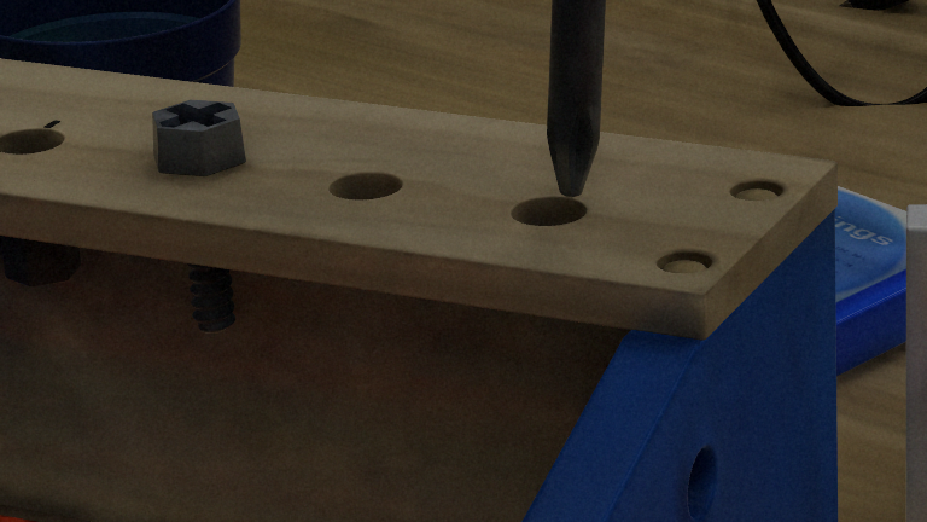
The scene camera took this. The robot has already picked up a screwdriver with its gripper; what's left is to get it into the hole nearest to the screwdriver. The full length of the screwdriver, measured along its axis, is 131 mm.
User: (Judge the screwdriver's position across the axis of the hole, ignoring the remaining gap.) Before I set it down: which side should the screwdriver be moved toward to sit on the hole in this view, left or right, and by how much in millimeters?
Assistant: Left, 4 millimeters
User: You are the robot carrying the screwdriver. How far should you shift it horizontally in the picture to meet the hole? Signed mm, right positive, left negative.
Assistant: -4 mm
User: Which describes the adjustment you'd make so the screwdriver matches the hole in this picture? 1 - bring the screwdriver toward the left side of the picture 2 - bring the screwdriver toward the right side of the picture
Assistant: 1
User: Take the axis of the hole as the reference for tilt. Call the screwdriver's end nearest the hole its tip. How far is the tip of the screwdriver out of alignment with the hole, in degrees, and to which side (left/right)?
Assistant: 5 degrees, left
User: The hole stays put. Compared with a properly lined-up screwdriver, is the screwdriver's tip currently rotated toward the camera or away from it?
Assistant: The tip is rotated 2° toward the camera.
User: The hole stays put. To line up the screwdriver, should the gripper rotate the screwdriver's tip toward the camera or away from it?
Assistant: Rotate the tip 2° away from the camera.
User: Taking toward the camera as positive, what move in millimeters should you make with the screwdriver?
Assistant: 2 mm
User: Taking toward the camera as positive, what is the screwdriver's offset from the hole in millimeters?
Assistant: -2 mm
